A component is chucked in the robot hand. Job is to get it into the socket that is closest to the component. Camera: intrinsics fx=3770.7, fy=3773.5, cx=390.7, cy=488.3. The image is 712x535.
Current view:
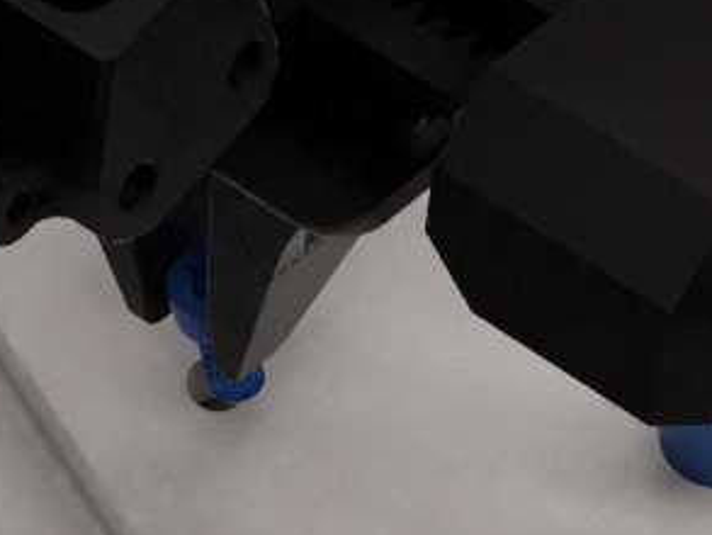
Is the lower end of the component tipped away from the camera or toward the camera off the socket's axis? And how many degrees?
Toward, 3°
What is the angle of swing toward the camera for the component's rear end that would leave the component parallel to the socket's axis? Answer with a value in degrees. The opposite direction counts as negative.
3
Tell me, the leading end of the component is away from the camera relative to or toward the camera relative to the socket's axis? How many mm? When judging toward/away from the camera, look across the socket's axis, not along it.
0 mm
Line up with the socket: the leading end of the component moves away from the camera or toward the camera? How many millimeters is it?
0 mm
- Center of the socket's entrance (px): x=217, y=382
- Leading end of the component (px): x=237, y=379
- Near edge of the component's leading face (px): x=235, y=404
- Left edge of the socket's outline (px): x=186, y=380
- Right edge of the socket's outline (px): x=248, y=385
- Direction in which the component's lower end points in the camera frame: [0.10, 0.47, 0.88]
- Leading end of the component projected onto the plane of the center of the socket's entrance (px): x=236, y=385
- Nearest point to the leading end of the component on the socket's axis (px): x=217, y=376
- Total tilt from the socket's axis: 10°
